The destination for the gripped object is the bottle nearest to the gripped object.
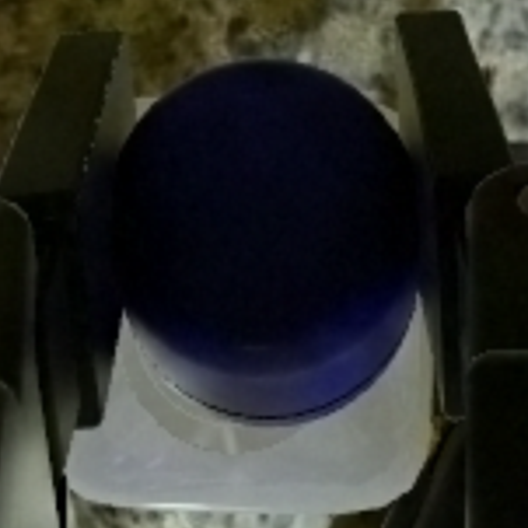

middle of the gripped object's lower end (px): (271, 267)
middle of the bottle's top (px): (232, 326)
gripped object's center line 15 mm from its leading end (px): (261, 212)
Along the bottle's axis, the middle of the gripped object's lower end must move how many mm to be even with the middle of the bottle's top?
Hard to tell from nearly end-on: probably 10 to 26 mm. A look from the side would help.
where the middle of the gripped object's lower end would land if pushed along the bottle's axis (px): (269, 258)
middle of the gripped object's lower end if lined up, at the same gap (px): (230, 341)
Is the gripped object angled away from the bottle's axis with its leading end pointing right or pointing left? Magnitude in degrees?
4° right
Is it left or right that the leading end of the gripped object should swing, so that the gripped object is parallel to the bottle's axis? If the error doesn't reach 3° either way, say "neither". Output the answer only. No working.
left
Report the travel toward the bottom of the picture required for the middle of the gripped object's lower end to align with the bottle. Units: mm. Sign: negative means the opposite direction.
7.3
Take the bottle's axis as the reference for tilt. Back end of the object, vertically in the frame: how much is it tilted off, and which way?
23°, up
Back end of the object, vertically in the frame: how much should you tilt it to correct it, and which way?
23°, down
